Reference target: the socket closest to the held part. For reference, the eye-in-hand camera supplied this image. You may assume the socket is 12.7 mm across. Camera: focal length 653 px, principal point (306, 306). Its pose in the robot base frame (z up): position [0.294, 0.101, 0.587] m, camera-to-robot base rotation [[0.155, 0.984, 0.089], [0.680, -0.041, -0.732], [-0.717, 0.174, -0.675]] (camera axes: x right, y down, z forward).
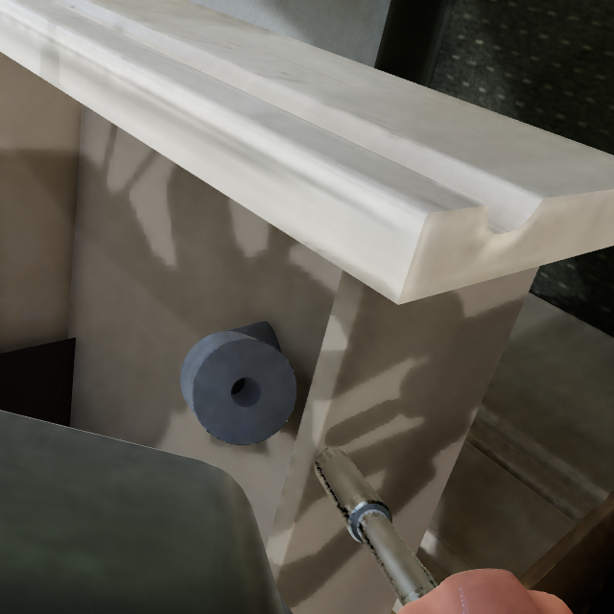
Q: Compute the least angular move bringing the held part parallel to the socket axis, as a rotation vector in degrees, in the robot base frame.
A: [-7, -1, 2]
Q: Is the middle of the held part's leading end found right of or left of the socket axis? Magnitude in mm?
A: 0.2 mm left
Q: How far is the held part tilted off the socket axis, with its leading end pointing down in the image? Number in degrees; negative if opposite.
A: -3
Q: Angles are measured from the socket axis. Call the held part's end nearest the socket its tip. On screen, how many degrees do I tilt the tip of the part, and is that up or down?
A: 3°, down
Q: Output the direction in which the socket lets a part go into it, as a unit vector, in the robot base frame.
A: [0.00, -0.90, -0.44]
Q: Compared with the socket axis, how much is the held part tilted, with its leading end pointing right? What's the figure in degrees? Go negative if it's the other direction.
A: 6
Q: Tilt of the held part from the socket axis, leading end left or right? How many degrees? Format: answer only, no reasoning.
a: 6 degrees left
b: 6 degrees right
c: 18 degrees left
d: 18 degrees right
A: b
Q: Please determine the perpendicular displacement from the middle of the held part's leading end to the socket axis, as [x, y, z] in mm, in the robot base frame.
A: [0.1, 0.1, -0.2]
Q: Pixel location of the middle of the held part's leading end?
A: (322, 452)
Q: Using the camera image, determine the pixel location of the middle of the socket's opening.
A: (246, 392)
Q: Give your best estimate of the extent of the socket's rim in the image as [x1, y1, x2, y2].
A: [231, 377, 260, 407]
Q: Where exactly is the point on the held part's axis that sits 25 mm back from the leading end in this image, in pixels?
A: (345, 485)
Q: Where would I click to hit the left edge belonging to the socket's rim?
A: (231, 393)
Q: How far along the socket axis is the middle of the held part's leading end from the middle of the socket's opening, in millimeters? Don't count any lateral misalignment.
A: 100.3 mm
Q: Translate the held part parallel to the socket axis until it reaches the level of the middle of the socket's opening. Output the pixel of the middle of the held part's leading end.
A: (245, 392)
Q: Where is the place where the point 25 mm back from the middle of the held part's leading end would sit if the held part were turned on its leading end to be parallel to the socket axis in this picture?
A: (356, 478)
